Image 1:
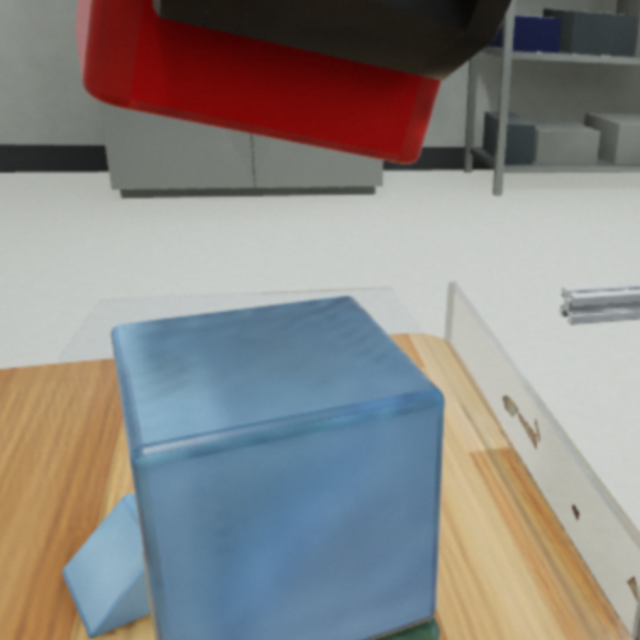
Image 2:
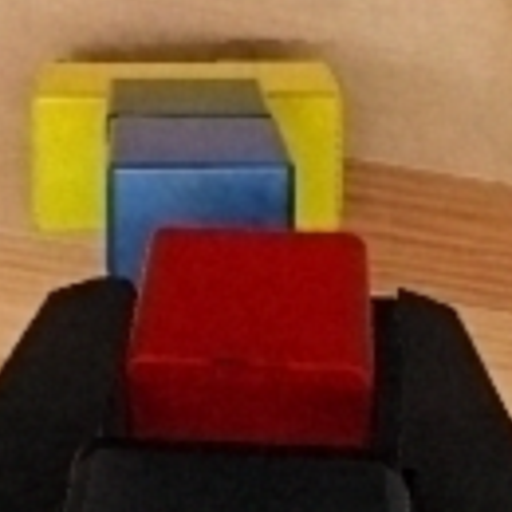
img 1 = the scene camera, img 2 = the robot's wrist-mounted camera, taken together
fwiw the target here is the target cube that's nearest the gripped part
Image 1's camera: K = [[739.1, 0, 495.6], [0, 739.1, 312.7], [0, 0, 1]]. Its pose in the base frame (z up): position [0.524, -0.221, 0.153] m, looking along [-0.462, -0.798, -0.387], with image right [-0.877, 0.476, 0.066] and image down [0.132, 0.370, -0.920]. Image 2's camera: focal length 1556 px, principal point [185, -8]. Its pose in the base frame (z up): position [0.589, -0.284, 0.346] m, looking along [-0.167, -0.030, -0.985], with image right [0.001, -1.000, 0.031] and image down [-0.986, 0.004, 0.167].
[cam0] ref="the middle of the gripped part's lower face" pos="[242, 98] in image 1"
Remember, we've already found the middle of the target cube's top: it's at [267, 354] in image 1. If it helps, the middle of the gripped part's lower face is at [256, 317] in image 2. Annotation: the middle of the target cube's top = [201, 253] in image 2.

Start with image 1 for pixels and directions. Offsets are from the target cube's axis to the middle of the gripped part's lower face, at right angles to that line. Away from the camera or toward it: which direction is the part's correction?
Toward the camera.

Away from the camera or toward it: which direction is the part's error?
Away from the camera.

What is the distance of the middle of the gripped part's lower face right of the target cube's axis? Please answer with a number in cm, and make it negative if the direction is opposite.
-0.09

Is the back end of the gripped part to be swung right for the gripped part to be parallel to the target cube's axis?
No

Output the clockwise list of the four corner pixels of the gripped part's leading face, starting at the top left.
[73, 31], [337, 95], [427, 171], [82, 102]

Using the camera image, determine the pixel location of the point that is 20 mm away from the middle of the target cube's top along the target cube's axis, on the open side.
[256, 166]

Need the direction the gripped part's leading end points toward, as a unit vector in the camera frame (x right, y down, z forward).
[-0.31, 0.88, 0.36]

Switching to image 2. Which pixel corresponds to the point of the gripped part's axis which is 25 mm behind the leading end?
[249, 434]

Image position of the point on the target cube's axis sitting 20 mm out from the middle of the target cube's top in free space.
[207, 301]

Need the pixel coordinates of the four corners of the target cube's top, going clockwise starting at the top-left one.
[105, 163], [297, 162], [294, 342], [106, 344]

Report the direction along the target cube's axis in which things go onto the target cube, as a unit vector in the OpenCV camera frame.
[-0.03, -0.17, 0.99]

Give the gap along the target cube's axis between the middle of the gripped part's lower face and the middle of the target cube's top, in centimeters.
2.54 cm

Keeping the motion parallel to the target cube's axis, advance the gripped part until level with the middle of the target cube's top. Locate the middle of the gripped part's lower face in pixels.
[244, 255]

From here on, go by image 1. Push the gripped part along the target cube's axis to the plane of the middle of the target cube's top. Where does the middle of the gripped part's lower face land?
[257, 329]
